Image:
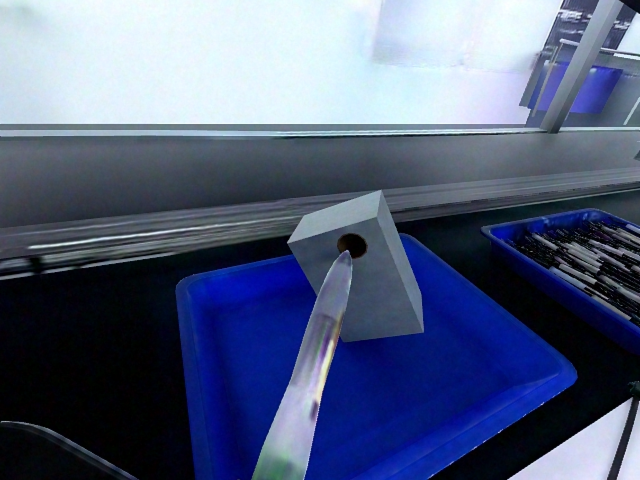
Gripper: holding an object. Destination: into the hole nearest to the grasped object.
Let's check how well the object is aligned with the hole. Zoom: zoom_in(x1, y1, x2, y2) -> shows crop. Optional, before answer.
zoom_in(300, 220, 400, 320)
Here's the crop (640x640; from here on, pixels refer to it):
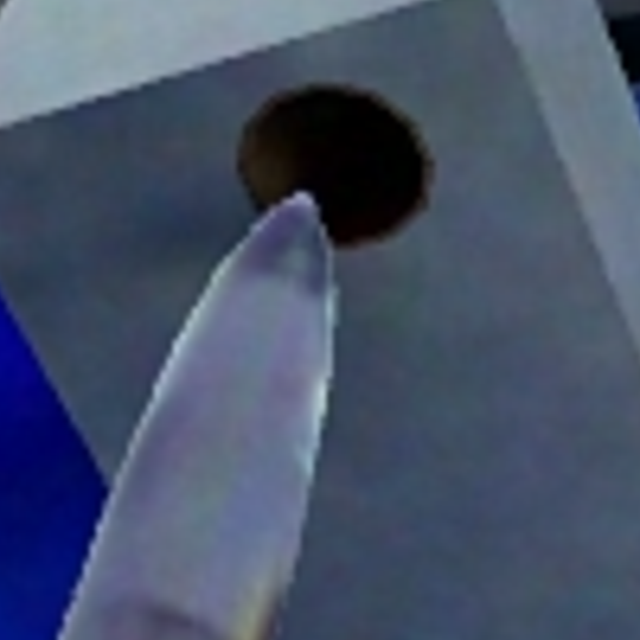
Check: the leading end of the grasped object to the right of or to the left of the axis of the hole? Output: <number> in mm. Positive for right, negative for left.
-2
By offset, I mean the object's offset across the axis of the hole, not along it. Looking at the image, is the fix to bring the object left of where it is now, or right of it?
The fix is to bring it right.
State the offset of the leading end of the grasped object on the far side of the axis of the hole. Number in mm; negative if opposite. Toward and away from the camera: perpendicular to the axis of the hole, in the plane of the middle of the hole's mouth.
3
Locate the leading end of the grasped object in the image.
[302, 202]
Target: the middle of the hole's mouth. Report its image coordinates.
[334, 168]
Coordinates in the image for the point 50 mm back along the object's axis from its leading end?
[190, 574]
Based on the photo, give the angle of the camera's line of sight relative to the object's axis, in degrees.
33°
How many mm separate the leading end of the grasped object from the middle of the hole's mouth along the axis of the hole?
3 mm
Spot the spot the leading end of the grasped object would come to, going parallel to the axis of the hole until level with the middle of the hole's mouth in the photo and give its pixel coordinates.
[307, 184]
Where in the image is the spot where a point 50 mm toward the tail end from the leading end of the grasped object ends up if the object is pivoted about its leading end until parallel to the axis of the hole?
[190, 585]
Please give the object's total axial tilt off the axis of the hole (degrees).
1°
